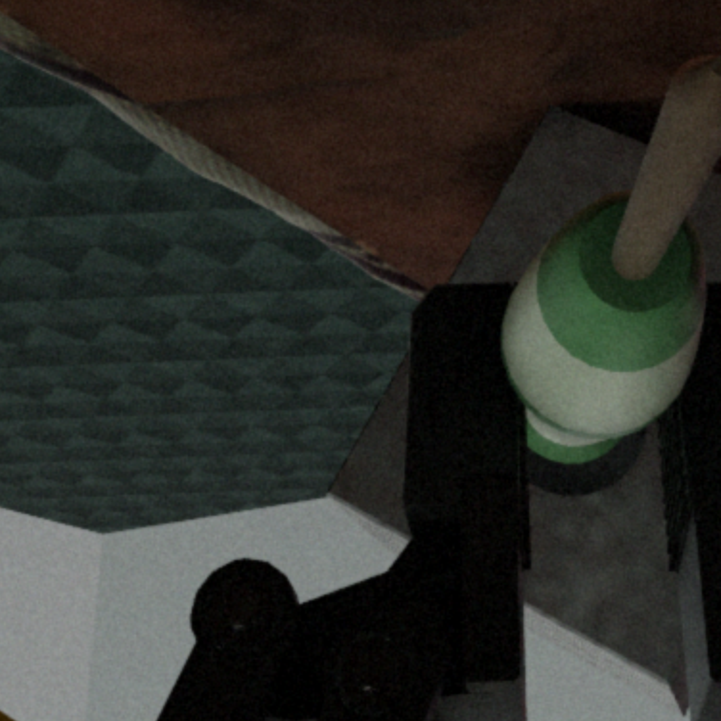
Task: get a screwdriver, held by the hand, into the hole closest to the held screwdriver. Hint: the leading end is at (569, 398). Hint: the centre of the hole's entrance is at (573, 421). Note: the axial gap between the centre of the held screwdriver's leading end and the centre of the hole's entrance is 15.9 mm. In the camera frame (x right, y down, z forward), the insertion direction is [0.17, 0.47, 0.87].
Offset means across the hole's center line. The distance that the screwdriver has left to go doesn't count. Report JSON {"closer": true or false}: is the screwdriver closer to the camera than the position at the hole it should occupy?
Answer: {"closer": true}
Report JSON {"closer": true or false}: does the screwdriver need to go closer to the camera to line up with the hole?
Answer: {"closer": false}
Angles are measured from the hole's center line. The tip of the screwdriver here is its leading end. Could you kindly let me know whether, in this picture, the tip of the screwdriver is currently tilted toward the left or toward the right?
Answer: The tip is tilted toward the left.
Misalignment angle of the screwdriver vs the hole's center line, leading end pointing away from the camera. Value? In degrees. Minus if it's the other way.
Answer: 15
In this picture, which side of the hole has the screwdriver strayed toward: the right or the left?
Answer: It has strayed toward the right.
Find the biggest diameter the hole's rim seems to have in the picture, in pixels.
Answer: 148 px
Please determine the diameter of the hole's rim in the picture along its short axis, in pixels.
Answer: 144 px
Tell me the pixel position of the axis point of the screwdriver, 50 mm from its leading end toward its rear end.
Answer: (588, 358)
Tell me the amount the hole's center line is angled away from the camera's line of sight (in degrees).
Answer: 17 degrees
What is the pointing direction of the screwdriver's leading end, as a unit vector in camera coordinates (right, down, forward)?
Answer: [0.03, 0.27, 0.96]
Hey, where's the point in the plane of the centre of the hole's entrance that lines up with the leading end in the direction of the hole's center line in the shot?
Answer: (584, 434)
